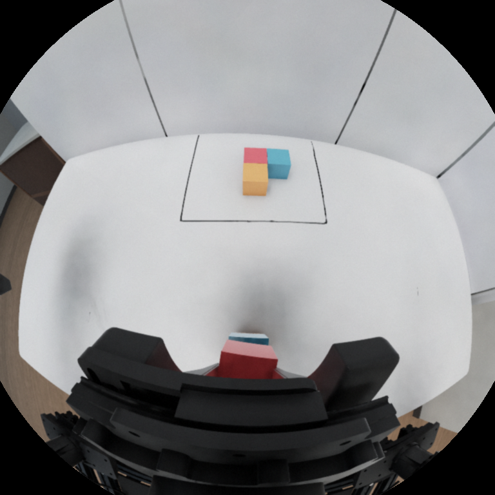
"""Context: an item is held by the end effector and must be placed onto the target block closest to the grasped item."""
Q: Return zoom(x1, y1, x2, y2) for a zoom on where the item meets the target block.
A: zoom(190, 320, 290, 420)
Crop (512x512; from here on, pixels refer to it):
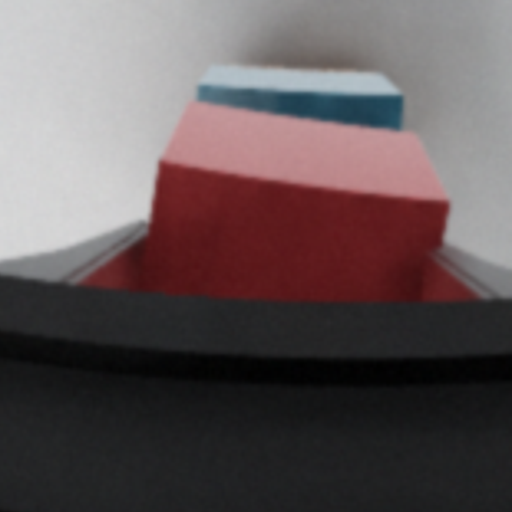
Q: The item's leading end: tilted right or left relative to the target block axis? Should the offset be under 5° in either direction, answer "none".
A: none
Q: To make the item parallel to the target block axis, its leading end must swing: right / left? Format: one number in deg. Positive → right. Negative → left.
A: -0.8
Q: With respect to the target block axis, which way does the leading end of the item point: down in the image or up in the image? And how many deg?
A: 4.9° up
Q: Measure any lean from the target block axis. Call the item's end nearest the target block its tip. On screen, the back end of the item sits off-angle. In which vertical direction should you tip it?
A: Up
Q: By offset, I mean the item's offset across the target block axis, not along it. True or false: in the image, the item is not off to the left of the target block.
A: False
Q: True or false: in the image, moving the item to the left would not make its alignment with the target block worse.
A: False
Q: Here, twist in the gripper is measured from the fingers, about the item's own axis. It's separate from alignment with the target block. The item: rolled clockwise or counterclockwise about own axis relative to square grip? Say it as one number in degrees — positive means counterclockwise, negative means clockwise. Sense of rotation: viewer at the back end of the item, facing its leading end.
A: -6.9
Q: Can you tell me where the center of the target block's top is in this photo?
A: (294, 188)
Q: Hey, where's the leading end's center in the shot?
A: (284, 221)
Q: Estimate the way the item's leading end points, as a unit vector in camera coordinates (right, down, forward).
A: [0.00, 0.25, 0.97]
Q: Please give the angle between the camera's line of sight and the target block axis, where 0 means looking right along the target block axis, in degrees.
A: 13.0
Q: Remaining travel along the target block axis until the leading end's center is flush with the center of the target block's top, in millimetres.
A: Hard to tell when looking along the axis: roughly 10 to 31 mm. A look from the side would settle it.
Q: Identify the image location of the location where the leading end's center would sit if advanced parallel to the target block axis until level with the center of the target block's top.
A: (283, 197)
